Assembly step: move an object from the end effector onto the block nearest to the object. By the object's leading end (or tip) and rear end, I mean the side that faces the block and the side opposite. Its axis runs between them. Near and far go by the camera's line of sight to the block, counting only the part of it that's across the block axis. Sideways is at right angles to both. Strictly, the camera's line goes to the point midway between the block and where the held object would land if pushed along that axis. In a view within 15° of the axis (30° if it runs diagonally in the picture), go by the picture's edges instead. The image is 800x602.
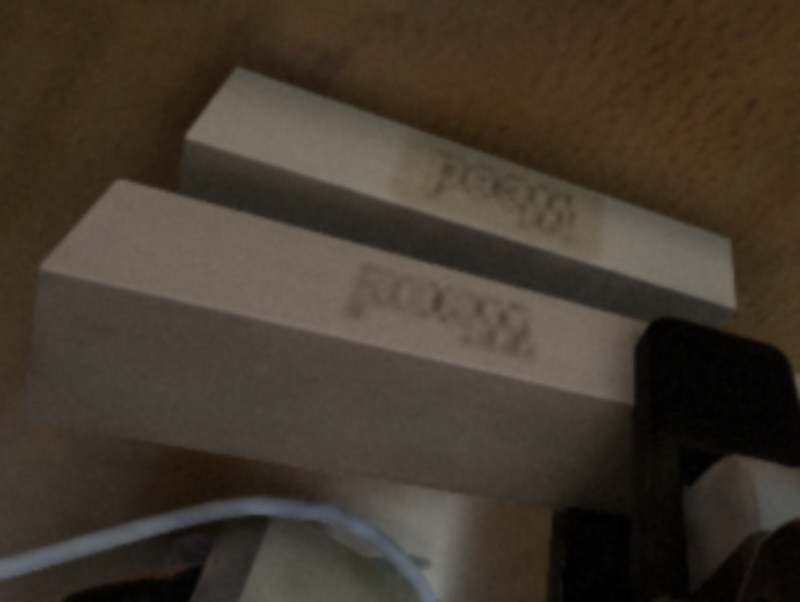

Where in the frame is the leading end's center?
(429, 331)

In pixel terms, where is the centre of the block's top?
(468, 286)

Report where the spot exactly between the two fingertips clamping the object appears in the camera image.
(666, 407)

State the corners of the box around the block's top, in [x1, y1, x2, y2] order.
[160, 132, 741, 391]

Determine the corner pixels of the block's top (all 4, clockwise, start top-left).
(179, 132), (741, 308), (665, 391), (160, 262)

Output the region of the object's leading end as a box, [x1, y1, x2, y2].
[95, 175, 716, 439]

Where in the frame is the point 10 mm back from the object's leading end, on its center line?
(414, 392)

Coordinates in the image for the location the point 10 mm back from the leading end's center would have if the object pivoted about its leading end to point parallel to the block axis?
(410, 398)

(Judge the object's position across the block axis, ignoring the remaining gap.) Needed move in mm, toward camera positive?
1 mm

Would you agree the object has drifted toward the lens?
No

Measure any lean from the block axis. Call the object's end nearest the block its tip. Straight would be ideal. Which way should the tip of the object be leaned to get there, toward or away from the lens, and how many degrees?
Toward the lens, 8°
